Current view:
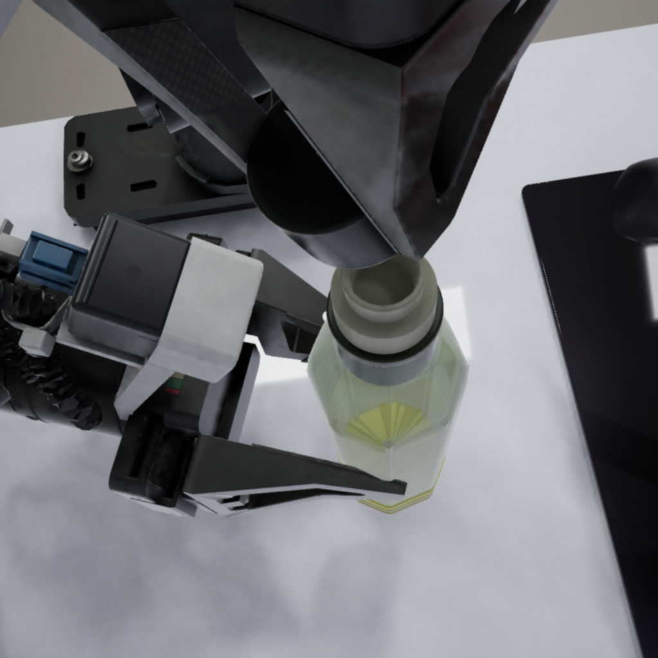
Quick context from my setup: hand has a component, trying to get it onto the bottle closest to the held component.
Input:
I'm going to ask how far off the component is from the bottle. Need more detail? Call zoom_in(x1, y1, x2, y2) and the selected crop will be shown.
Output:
zoom_in(270, 70, 560, 360)
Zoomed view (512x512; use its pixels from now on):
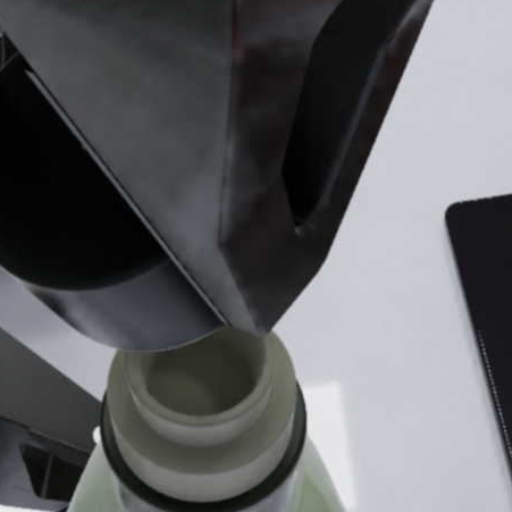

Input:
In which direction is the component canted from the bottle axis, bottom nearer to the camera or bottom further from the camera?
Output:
further

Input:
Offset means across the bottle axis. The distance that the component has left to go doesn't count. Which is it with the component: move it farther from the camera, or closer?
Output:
Move it closer to the camera, 9.3 mm.

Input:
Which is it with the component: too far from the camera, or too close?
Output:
Too far from the camera, 9.3 mm.

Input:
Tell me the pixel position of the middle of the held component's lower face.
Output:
[158, 228]

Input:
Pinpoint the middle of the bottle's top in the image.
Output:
[200, 355]

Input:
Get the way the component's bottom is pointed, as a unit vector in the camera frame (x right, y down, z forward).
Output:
[0.35, 0.22, 0.91]

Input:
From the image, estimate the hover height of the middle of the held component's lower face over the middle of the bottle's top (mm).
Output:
15.4 mm

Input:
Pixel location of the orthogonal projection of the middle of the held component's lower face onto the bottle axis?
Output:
[199, 298]

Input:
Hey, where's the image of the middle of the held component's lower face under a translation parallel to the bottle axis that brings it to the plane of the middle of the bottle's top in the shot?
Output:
[162, 290]
